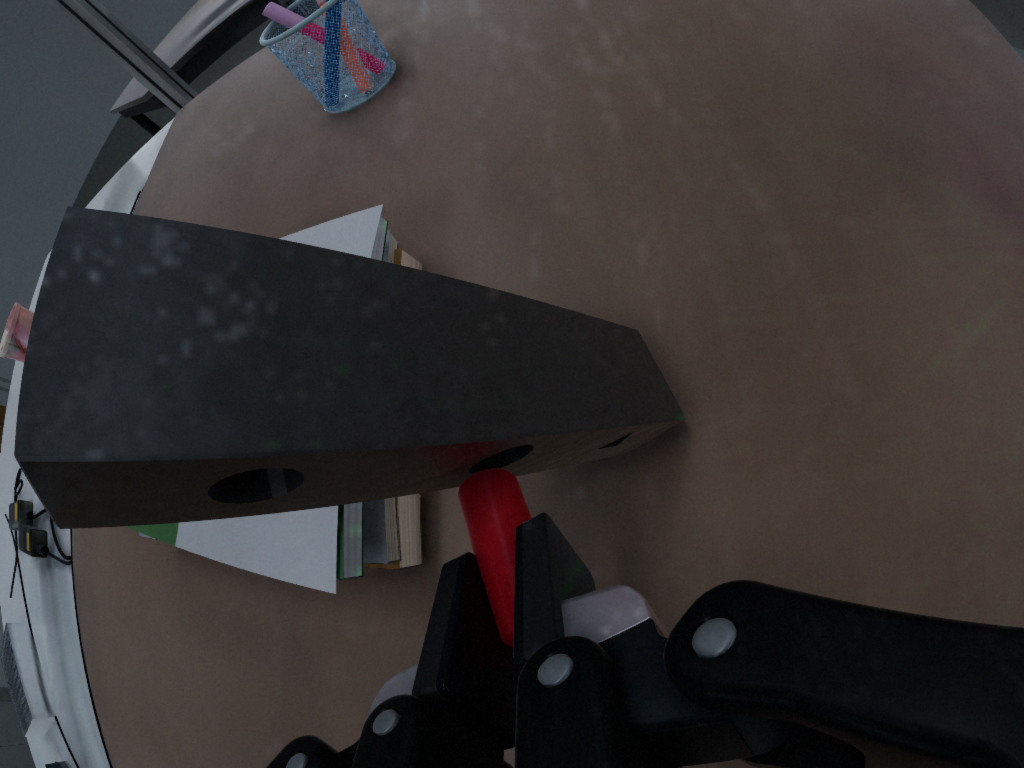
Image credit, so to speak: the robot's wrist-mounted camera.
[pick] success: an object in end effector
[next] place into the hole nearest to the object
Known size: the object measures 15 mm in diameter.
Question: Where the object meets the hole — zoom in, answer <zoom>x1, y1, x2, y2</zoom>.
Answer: <zoom>360, 400, 550, 590</zoom>
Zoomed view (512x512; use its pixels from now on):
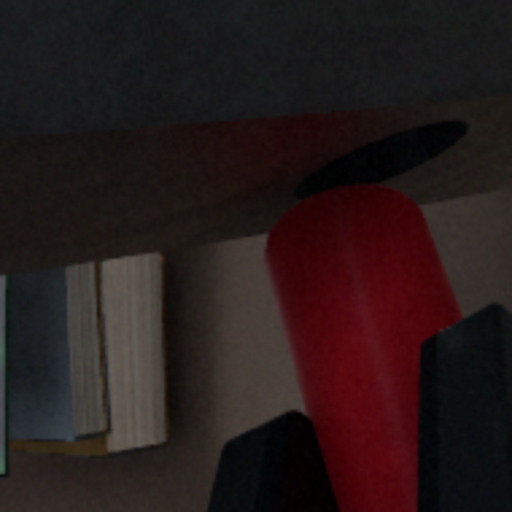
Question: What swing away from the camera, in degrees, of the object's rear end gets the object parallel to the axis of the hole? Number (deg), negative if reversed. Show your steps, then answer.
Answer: If it were straight, the object would be seen about 80° from end-on
It's seen about 56° from end-on
Its rear end leans 80 - 56 = 24° towards the camera, so its leading end points away from the camera
=> 24
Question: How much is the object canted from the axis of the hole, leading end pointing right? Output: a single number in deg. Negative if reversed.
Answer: 2
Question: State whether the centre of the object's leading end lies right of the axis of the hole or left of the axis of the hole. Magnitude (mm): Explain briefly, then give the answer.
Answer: Leading end at [340, 229], hole at [381, 161]
Gap along the axis ≈ 4.4 mm
Pushed straight in, it lands at [322, 184]
Its miss has a component of 63.2 px left
Scale that way ≈ 10.87 px/mm
Offset = 63.2 / 10.87 = 5.8 mm
=> 5.8 mm left
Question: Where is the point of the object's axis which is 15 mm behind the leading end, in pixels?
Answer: [385, 368]
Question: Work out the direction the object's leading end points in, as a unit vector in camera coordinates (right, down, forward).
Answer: [-0.29, -0.64, 0.71]
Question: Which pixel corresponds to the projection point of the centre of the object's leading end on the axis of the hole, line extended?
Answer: [399, 205]
